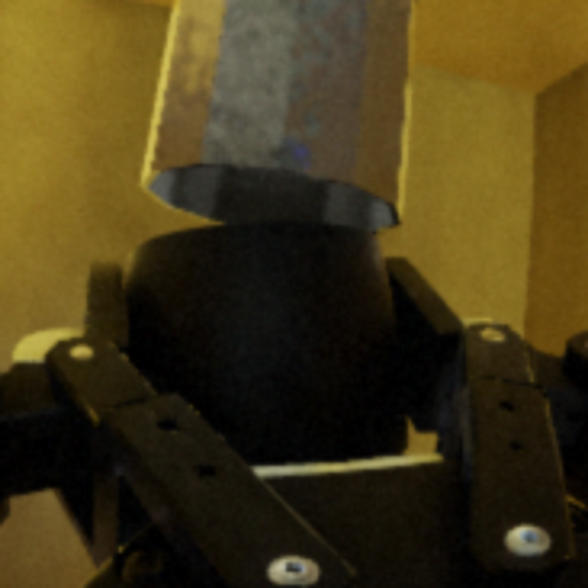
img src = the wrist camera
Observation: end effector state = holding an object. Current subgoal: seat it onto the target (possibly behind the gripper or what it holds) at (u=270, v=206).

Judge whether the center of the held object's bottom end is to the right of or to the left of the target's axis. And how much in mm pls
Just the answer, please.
1.8 mm left
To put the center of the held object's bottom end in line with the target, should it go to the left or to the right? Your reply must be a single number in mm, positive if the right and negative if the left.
1.8
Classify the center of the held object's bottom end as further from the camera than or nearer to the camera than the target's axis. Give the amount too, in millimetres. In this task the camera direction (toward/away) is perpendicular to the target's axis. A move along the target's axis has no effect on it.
Unclear from this view: somewhere between 6.0 mm further and 17.0 mm further. I'd look again from closer, or from another side.
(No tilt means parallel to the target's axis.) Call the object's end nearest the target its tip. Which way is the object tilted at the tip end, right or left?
Left
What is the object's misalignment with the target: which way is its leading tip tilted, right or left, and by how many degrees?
Left, 11 degrees
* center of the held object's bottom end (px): x=254, y=248
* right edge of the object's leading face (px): x=378, y=241
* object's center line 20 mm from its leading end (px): x=258, y=346
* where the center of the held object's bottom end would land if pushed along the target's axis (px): x=258, y=221
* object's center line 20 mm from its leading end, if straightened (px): x=239, y=345
